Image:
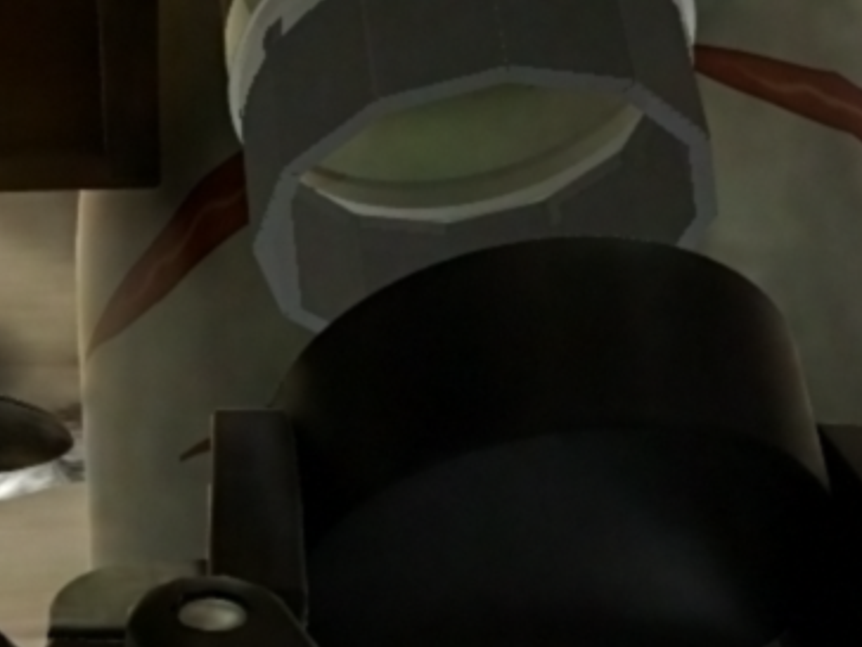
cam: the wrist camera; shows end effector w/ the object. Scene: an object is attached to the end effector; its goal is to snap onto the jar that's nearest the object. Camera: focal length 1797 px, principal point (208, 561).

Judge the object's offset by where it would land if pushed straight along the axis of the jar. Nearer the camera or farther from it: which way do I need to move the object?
Nearer the camera.
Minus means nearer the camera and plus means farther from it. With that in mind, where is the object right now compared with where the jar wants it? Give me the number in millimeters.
+8 mm
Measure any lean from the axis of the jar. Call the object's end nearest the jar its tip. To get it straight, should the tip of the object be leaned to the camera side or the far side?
Lean it 5.8° to the camera side.
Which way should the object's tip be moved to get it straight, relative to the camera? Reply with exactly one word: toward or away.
toward
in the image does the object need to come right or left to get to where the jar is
left
